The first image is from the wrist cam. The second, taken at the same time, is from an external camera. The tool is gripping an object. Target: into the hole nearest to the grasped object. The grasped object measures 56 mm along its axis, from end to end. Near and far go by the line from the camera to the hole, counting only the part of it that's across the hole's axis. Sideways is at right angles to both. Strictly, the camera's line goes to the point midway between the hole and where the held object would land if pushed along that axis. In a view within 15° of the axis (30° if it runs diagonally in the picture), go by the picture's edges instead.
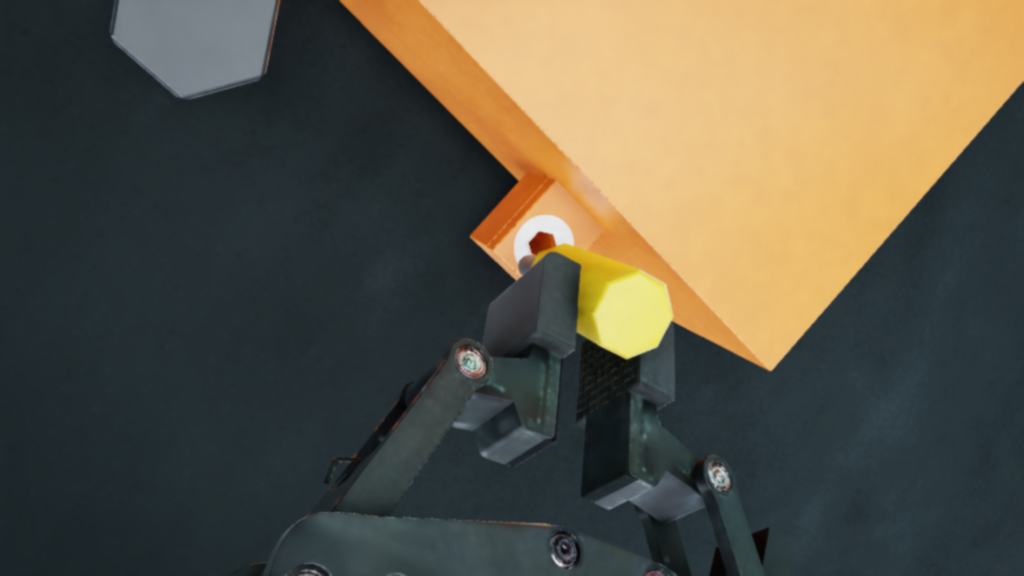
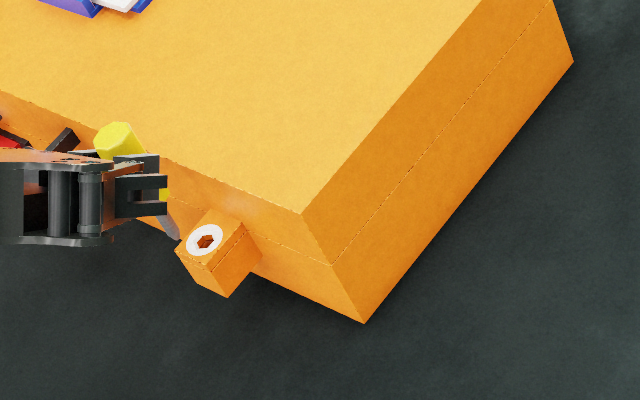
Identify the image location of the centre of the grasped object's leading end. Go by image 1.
(523, 263)

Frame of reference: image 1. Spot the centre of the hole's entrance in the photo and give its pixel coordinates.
(544, 246)

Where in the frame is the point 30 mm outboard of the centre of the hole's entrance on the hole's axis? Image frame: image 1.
(594, 271)

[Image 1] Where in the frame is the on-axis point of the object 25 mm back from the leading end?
(564, 282)

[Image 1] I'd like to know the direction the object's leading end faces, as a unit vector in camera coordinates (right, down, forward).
[-0.31, -0.18, 0.93]

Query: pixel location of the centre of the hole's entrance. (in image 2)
(204, 240)

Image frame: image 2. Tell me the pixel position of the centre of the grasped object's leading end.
(177, 238)

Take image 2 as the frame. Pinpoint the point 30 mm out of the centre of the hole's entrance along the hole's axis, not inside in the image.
(169, 188)

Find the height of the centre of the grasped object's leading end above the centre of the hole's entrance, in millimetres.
7

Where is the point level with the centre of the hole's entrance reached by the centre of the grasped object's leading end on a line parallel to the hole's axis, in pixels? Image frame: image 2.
(185, 250)

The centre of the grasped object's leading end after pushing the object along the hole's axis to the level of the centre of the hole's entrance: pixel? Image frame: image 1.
(513, 257)

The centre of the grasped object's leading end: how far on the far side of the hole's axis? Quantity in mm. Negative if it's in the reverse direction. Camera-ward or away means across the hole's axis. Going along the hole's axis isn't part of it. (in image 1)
-6

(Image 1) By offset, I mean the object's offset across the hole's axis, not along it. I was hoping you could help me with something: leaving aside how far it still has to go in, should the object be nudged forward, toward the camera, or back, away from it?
back

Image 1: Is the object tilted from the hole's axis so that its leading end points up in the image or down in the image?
Down

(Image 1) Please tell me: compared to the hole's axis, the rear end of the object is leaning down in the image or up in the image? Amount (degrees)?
1.8 degrees up
